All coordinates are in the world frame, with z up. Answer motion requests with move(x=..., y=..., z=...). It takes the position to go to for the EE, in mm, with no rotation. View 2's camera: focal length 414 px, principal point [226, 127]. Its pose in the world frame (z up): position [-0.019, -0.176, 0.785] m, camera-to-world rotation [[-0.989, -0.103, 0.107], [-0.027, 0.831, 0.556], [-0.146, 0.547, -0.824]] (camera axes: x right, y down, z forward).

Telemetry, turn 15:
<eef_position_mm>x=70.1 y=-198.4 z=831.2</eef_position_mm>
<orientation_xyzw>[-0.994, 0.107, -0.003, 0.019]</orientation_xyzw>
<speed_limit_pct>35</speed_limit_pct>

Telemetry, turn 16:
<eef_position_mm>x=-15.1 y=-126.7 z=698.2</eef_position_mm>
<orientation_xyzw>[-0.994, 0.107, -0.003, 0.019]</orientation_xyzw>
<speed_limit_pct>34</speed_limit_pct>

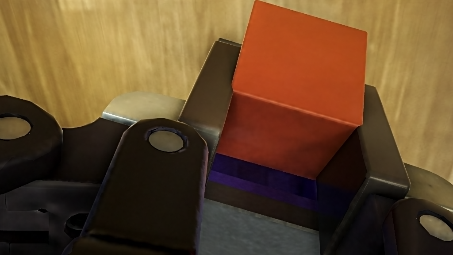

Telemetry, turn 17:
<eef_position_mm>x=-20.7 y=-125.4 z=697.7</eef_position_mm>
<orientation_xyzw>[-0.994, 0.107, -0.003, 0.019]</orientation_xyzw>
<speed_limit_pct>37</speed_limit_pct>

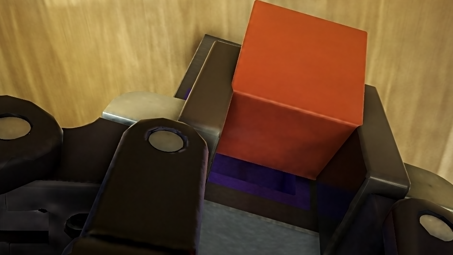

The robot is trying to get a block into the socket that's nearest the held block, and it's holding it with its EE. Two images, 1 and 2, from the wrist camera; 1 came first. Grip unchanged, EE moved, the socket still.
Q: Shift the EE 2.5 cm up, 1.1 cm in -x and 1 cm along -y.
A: move(x=-31.7, y=-135.4, z=722.7)
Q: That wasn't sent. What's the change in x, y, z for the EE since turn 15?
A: x=-90.8 y=73.0 z=-133.5
